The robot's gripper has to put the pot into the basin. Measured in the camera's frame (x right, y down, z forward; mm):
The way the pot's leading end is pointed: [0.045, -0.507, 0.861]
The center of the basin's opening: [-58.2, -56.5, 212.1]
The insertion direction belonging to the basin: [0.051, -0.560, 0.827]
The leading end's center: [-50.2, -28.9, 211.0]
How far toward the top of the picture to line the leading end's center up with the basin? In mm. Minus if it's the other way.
+22.4

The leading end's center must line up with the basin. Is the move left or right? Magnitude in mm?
8.8 mm left

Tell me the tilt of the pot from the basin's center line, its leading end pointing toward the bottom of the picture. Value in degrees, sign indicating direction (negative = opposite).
+4
